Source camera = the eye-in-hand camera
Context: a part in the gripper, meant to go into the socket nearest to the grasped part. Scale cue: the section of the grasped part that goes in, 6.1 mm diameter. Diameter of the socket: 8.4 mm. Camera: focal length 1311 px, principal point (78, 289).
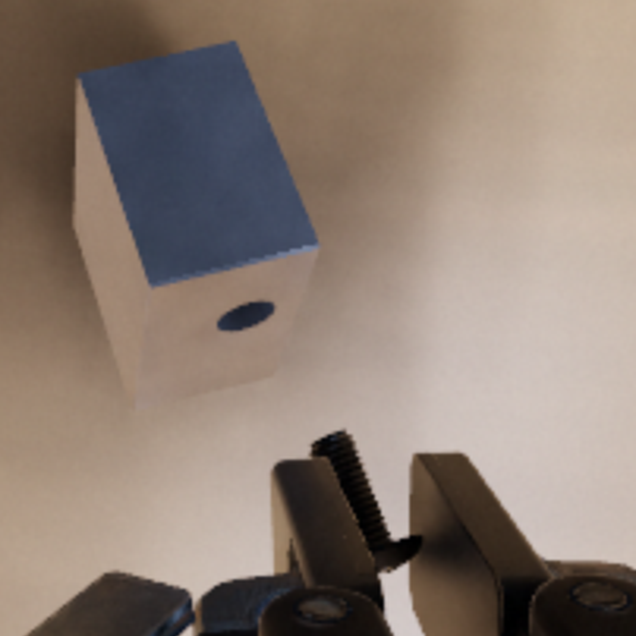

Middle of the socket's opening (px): (246, 316)
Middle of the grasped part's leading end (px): (327, 436)
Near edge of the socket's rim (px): (241, 305)
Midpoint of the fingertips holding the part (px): (366, 525)
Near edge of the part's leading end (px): (326, 433)
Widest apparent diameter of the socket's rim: 62 px
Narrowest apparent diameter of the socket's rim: 24 px
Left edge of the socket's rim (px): (217, 327)
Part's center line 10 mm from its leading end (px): (355, 510)
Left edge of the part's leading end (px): (304, 444)
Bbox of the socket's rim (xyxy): [216, 300, 275, 331]
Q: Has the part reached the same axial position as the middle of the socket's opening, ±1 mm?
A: No
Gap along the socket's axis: 21 mm
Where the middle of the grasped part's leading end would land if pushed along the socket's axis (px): (274, 299)
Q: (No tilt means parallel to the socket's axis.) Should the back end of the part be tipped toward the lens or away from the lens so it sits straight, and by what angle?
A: Toward the lens, 9°
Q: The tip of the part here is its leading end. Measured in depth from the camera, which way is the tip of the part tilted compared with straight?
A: Toward the camera
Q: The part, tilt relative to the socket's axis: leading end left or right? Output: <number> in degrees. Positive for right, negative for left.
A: 0
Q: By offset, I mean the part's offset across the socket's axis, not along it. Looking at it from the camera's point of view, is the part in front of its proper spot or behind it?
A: front
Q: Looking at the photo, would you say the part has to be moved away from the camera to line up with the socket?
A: Yes
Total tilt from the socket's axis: 9°
